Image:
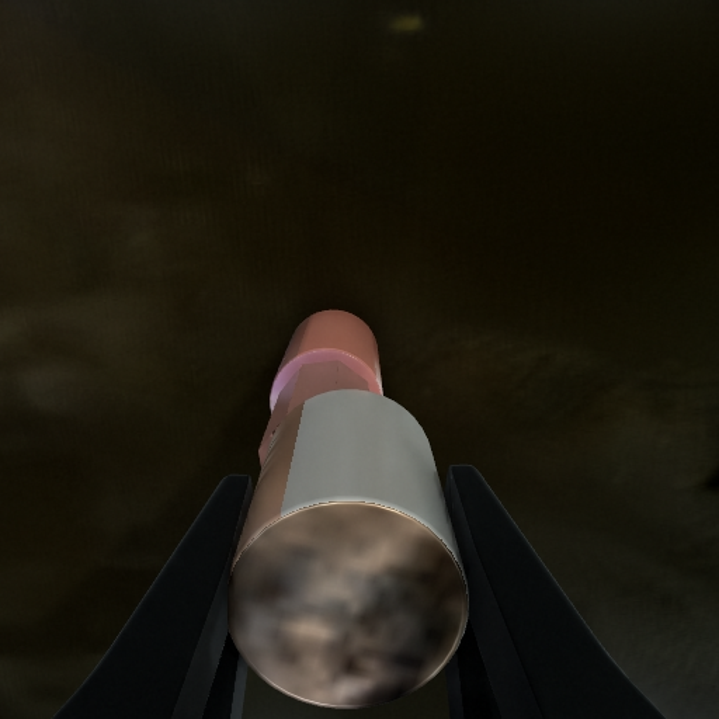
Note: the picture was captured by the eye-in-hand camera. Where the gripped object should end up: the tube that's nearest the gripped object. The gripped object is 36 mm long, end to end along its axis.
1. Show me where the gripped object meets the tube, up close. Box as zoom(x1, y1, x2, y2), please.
zoom(130, 250, 550, 670)
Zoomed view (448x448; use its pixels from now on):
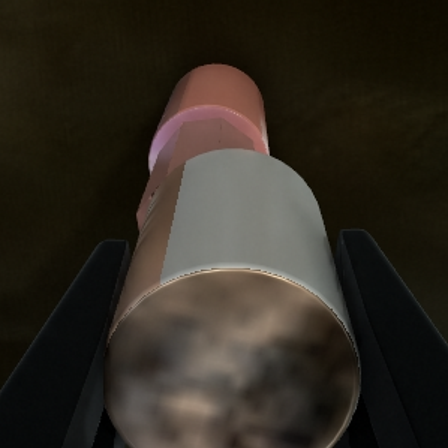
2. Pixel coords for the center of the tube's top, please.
(200, 229)
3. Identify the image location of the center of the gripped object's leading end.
(233, 230)
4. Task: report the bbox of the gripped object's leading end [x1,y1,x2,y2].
[145, 146, 322, 309]
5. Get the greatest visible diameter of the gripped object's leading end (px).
177 px
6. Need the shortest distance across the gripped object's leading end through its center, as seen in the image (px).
162 px
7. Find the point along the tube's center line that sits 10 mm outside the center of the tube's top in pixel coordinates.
(196, 257)
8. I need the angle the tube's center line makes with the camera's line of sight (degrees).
24°
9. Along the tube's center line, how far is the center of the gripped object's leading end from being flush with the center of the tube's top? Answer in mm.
9 mm
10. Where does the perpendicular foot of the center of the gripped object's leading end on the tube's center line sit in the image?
(196, 255)
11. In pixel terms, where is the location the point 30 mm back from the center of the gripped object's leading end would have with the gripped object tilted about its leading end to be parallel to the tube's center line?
(230, 348)
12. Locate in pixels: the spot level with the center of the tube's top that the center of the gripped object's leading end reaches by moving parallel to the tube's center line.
(234, 206)
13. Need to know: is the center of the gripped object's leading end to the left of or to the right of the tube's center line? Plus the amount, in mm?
right, 5 mm
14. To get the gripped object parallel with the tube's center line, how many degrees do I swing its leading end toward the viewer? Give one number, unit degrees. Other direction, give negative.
-1
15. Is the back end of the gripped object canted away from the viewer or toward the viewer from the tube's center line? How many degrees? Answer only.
away, 1°
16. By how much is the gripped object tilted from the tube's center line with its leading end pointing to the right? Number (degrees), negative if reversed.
0
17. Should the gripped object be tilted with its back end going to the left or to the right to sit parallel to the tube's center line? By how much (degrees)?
0°
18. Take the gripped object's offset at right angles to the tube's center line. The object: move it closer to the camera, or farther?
Farther
